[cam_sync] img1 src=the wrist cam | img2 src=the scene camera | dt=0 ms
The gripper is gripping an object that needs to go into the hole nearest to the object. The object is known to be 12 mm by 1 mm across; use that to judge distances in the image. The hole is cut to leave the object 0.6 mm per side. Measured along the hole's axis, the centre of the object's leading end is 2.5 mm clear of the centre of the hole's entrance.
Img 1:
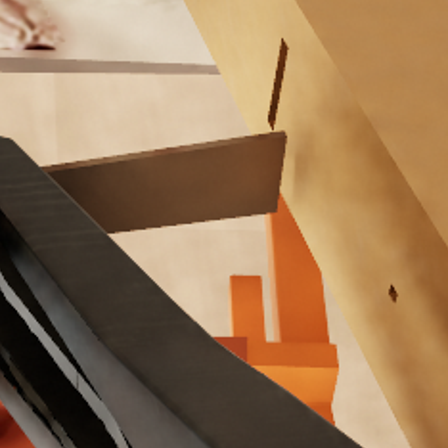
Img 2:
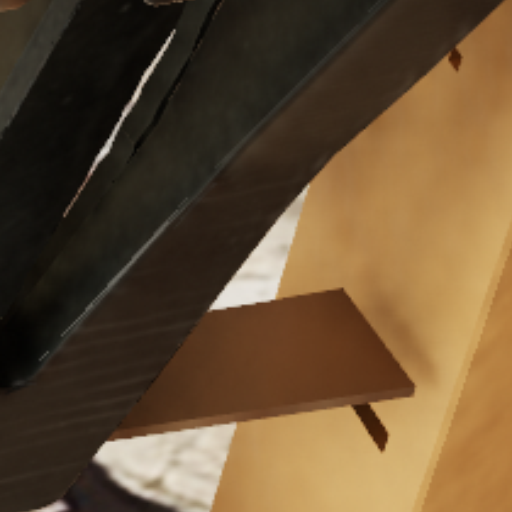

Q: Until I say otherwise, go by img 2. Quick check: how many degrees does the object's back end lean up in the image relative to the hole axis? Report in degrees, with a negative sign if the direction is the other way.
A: -1.7
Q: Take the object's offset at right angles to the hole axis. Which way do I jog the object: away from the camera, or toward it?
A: away
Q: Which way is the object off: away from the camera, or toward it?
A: toward
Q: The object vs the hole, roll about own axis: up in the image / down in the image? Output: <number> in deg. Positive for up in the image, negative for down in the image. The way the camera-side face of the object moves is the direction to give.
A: 2.1
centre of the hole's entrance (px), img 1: [277, 85]
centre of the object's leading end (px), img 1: [280, 172]
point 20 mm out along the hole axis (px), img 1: [115, 107]
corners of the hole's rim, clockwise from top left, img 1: [282, 36], [288, 47], [273, 132], [267, 120]
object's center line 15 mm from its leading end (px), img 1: [155, 191]
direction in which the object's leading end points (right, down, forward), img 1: [0.97, -0.13, 0.19]
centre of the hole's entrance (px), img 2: [349, 388]
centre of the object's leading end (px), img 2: [378, 341]
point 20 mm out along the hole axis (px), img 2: [120, 421]
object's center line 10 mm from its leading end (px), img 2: [262, 361]
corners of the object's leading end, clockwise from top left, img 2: [343, 287], [416, 386], [413, 396], [341, 297]
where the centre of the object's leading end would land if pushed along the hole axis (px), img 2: [406, 337]
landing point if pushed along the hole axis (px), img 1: [300, 169]
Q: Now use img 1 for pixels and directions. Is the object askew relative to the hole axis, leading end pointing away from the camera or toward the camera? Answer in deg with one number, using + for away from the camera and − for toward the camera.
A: -1.7
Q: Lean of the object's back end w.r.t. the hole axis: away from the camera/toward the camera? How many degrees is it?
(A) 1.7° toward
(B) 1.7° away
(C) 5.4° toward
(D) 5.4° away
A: B
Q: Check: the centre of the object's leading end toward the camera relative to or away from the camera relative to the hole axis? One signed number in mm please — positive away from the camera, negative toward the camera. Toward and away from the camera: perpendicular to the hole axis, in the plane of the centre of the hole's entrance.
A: -3.5
